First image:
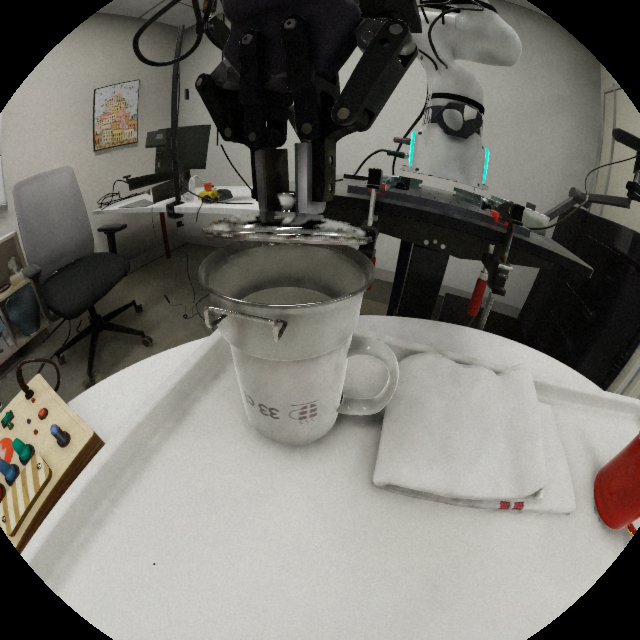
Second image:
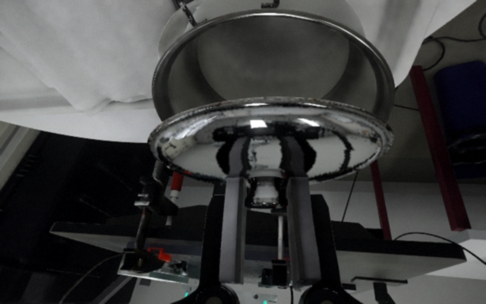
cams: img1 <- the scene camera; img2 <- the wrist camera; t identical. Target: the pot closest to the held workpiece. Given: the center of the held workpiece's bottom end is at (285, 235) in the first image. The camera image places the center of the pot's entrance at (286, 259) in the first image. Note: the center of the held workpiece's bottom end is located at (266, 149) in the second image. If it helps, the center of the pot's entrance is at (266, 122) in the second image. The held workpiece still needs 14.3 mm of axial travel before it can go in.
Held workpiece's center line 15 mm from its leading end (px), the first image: (287, 208)
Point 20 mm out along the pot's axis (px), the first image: (287, 226)
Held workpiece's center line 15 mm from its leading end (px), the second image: (267, 185)
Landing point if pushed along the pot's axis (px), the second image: (268, 122)
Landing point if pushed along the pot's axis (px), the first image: (285, 259)

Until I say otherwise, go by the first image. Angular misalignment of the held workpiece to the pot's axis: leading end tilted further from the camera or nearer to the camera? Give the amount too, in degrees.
Nearer, 13°

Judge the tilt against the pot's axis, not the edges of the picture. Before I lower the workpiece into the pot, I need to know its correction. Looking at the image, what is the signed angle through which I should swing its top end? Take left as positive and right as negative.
3°

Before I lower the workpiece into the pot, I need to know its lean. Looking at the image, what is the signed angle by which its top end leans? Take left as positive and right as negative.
-3°

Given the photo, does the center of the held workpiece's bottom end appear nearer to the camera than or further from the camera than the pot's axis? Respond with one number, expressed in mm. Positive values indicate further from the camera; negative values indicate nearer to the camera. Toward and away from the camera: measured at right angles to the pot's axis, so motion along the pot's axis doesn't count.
0.4

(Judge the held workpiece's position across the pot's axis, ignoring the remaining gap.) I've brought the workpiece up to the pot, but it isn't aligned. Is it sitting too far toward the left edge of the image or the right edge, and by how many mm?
The left edge, 0.9 mm

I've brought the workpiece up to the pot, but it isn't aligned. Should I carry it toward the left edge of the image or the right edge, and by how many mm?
The right edge, 0.9 mm

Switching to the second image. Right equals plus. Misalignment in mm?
1.0 mm

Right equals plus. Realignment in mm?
-1.0 mm
